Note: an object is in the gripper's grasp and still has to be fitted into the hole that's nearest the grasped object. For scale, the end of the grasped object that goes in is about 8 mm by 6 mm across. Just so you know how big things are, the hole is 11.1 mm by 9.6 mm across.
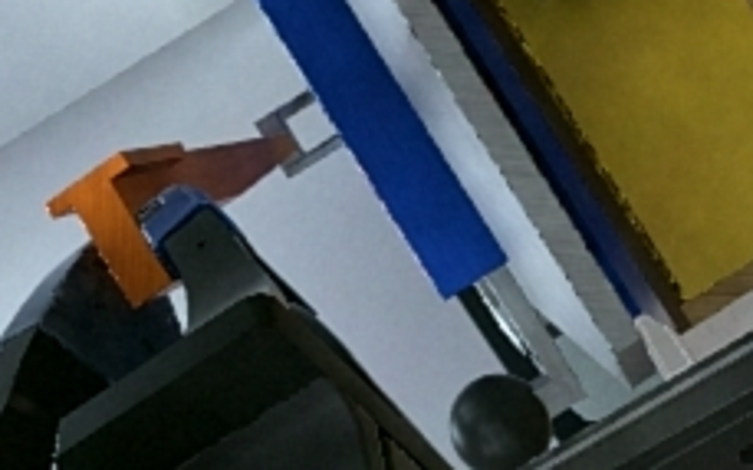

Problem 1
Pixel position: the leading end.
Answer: (280, 150)
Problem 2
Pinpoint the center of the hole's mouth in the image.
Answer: (313, 124)
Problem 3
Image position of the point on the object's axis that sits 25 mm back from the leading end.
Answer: (247, 157)
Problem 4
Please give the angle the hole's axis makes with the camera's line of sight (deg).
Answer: 1°
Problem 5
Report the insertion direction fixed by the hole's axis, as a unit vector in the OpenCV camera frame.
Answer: [-0.02, 0.03, 1.00]
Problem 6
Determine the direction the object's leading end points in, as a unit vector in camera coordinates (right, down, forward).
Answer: [0.24, -0.02, 0.97]
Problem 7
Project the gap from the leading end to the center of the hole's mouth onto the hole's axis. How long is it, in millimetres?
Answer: Unclear from nearly end-on: roughly 0 to 13 mm. A side view would settle it.
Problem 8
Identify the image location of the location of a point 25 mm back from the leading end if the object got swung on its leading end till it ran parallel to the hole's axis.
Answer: (276, 152)
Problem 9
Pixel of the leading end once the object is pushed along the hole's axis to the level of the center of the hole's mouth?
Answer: (280, 150)
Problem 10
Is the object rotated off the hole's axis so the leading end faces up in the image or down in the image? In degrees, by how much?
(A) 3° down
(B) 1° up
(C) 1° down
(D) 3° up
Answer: D
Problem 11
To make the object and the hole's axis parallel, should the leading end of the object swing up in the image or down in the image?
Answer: Down
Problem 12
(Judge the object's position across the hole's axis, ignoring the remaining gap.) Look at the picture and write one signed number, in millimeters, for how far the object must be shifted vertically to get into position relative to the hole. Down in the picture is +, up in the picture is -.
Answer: -6.2 mm
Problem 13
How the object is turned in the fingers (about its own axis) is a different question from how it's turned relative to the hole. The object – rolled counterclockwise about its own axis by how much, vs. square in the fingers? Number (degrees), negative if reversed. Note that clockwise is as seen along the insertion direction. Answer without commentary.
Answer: -1
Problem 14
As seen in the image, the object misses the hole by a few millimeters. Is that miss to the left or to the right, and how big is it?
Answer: To the left, 7.8 mm
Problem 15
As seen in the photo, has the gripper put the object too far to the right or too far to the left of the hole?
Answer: It has put it too far to the left.
